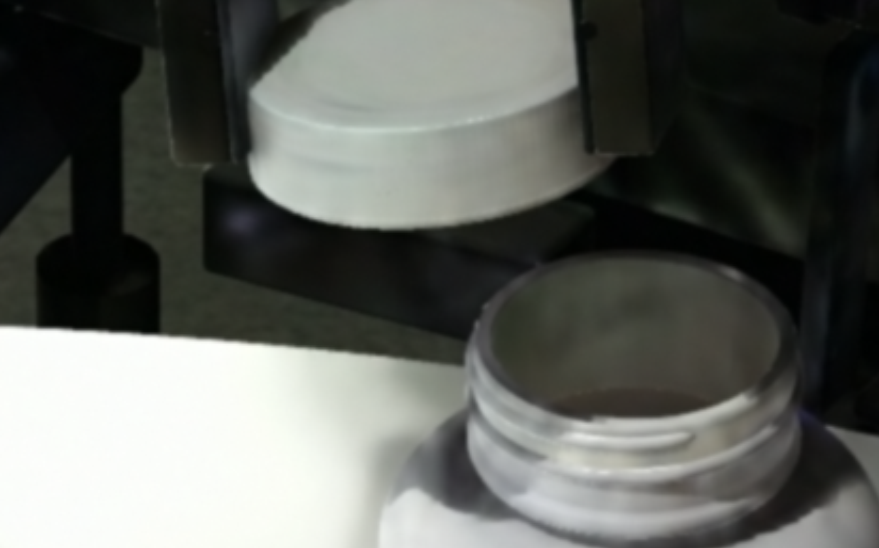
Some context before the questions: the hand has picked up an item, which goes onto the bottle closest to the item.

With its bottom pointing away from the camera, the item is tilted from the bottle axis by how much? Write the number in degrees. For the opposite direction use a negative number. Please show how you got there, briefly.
If it were straight, the item would be seen about 58° from end-on
It's seen about 66° from end-on
Its back end leans 66 - 58 = 8° away from the camera, so its bottom points towards the camera
=> -8
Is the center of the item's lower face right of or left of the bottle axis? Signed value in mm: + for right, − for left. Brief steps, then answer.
Bottom at [439, 146], bottle at [635, 336]
Gap along the axis ≈ 28.5 mm
Pushed straight on, it lands at [441, 371]
Its miss has a component of 193.6 px left
Scale that way ≈ 9.28 px/mm
Offset = 193.6 / 9.28 = 20.9 mm
=> -20.9
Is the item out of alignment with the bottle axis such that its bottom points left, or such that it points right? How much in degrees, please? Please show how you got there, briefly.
Bottom at [439, 146]
10 mm back along its center line: [429, 59]
If it were straight, that would be at [438, 65]
The difference has a component of 9.2 px left
At about 9.64 px/mm, that's 9.2 / 9.64 = 1.0 mm
Its back end leans asin(1.0 / 10) = 6° that way, so its bottom points right
=> Right, 6°
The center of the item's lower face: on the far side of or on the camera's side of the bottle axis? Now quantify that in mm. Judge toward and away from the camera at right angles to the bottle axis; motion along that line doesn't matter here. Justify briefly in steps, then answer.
Bottom at [439, 146], bottle at [635, 336]
Gap along the axis ≈ 28.5 mm
Pushed straight on, it lands at [441, 371]
Its miss has a component of 35.1 px towards the camera
Scale that way ≈ 5.2 px/mm
Offset = 35.1 / 5.2 = 6.8 mm
=> Camera's side, 6.8 mm
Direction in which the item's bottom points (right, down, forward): [0.12, 0.89, 0.45]
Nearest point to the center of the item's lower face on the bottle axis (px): [637, 112]
